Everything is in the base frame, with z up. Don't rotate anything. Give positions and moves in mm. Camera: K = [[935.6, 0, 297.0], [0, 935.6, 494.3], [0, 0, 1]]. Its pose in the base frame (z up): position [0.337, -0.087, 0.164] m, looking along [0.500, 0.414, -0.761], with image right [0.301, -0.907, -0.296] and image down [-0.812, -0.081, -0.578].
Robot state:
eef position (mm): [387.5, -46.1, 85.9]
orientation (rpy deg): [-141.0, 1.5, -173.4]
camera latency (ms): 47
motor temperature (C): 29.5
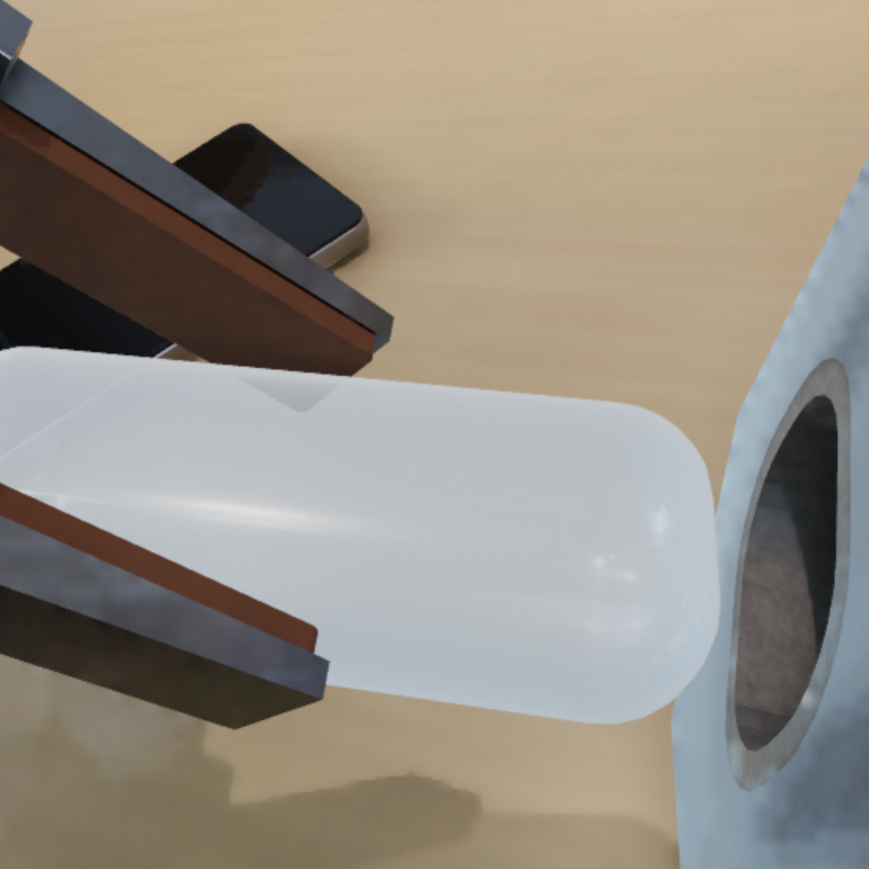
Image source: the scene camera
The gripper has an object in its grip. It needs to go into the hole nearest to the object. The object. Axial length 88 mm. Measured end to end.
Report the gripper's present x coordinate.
387.5 mm
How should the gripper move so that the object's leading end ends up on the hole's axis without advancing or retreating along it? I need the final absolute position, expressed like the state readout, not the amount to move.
[387.7, -46.8, 89.0]
